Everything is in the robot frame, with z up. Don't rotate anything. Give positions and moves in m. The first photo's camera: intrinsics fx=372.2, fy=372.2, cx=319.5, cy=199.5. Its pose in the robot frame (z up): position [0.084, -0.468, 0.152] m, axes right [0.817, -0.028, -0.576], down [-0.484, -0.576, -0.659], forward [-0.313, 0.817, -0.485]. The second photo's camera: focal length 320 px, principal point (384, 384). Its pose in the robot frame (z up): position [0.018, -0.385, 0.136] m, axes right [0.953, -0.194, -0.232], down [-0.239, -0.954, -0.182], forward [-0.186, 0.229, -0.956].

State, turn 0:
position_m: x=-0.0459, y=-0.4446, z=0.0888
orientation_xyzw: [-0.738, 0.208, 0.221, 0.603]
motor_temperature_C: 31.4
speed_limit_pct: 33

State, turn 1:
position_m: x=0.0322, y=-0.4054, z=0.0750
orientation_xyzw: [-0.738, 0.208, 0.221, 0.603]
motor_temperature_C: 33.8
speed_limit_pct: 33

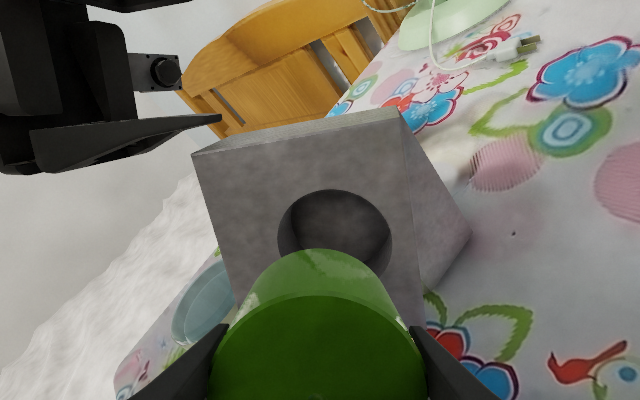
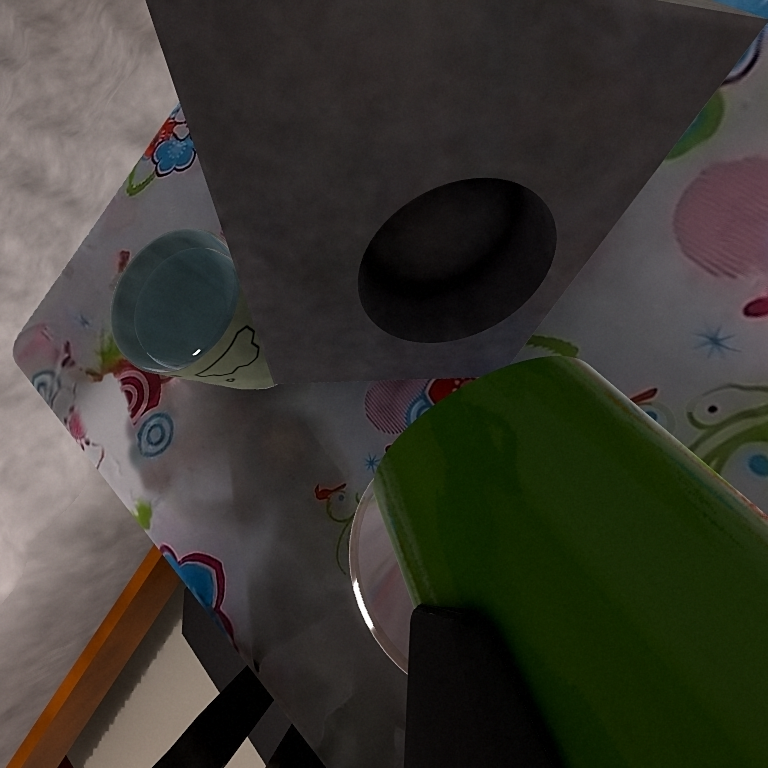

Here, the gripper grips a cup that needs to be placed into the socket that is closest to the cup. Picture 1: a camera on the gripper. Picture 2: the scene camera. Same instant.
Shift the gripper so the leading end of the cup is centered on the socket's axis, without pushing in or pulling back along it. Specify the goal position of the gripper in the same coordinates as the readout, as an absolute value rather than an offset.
x=0.0360, y=-0.4034, z=0.0810

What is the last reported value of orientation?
[-0.738, 0.208, 0.221, 0.603]

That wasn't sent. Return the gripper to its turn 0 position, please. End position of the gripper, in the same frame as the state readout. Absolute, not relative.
x=-0.0459, y=-0.4446, z=0.0888
